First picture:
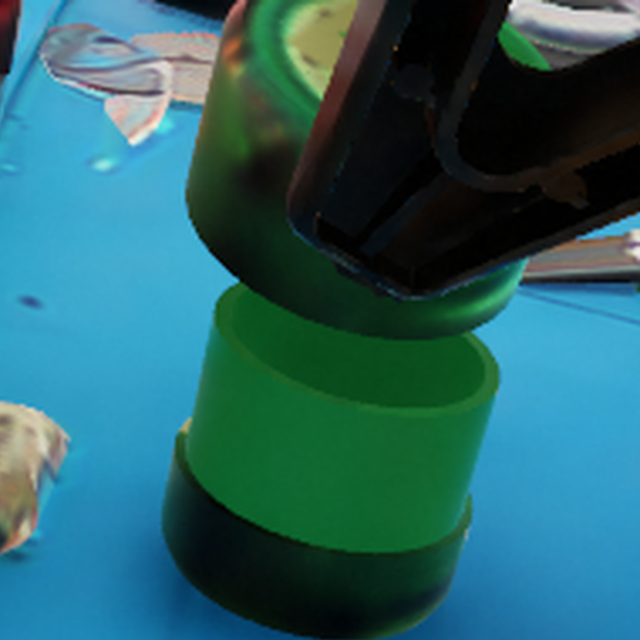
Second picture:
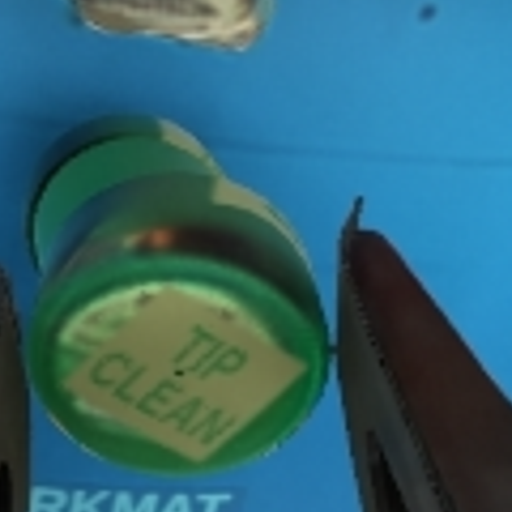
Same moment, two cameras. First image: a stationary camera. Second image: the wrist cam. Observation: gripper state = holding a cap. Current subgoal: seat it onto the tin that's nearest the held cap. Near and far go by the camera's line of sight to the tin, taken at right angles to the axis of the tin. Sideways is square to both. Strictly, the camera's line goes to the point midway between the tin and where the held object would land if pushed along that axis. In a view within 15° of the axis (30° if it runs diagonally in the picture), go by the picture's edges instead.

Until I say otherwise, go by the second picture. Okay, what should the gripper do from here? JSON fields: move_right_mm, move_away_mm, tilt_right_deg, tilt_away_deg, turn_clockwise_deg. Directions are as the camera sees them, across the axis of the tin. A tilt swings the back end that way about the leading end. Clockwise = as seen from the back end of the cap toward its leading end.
{"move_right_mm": -1.6, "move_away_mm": 2.2, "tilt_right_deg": 11, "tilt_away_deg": 4, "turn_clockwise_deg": 0}
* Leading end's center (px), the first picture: (355, 228)
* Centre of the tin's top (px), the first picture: (359, 342)
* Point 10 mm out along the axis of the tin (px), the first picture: (384, 239)
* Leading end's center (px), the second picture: (177, 292)
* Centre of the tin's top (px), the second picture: (153, 274)
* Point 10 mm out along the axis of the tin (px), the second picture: (171, 312)
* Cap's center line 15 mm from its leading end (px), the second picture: (179, 361)
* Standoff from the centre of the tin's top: 1.02 cm
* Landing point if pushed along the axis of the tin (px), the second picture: (159, 254)
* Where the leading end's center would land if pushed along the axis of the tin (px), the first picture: (330, 333)
